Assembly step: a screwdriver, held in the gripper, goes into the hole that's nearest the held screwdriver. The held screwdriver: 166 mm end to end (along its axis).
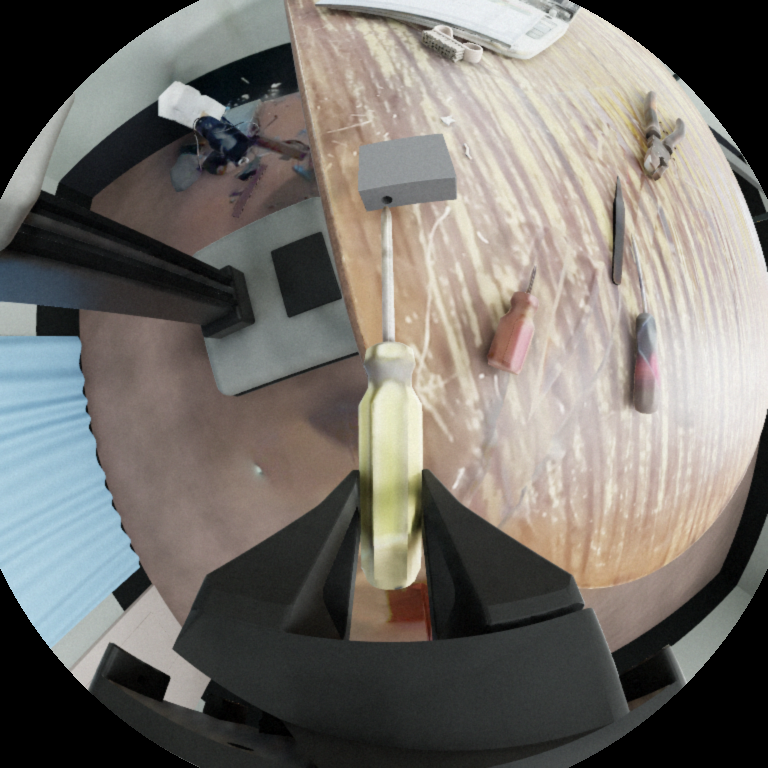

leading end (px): (385, 206)
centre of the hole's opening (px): (386, 200)
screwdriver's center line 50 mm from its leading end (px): (387, 299)
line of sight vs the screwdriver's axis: 48.3°
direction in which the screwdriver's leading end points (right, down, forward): [-0.01, -0.99, 0.12]
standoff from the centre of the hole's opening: 6.6 mm
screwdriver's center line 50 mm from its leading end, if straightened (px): (390, 295)
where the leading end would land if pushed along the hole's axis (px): (385, 197)
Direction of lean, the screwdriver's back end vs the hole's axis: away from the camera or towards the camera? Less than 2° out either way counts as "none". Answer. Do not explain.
away
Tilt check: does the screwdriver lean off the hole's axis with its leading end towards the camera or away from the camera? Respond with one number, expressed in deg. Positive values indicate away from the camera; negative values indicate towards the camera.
-4.0
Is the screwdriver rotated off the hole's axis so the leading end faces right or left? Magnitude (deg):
right, 1.7°
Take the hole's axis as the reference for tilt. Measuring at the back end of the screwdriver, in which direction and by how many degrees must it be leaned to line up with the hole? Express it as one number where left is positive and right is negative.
-1.7°
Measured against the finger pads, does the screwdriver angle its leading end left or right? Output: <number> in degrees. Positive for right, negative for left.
0.2
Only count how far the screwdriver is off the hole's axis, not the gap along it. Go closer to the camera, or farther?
Farther.
